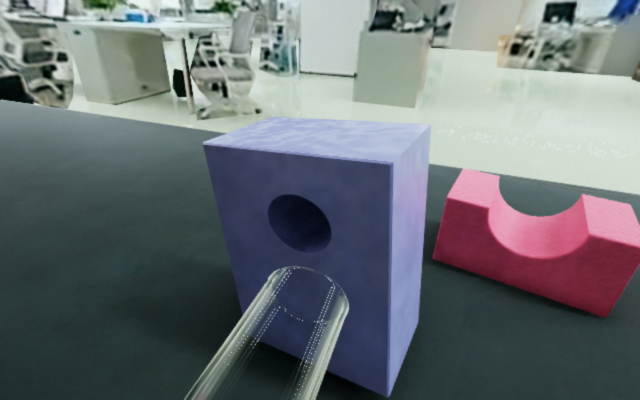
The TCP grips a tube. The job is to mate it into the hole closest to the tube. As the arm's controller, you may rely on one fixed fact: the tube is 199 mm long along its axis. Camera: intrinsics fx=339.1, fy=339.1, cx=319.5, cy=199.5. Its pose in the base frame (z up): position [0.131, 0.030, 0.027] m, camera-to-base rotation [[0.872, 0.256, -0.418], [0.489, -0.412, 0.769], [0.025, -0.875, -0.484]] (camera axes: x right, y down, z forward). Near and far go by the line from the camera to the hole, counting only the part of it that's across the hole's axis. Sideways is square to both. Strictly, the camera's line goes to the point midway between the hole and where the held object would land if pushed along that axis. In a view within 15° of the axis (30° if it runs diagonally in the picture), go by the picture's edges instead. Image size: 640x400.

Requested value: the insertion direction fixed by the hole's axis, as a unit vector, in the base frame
[0.00, 1.00, 0.00]
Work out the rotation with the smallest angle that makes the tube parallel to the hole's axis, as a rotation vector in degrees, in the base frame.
[0, 0, -10]
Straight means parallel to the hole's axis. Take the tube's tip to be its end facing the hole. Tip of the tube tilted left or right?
Left
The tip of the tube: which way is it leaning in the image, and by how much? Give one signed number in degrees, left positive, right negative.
8°
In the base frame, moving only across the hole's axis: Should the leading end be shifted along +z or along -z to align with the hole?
+z
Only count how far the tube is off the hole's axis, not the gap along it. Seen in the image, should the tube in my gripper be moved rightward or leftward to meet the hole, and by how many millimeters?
Leftward, 15 mm
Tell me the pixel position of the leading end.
[307, 294]
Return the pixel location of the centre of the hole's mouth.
[298, 224]
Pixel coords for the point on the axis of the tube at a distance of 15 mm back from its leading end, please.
[280, 345]
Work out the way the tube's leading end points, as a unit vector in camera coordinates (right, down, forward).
[0.33, -0.45, 0.83]
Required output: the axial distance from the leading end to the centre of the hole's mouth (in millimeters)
17 mm
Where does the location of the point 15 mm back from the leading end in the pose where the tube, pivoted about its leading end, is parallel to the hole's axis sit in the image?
[269, 340]
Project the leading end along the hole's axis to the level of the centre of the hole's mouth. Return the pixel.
[339, 256]
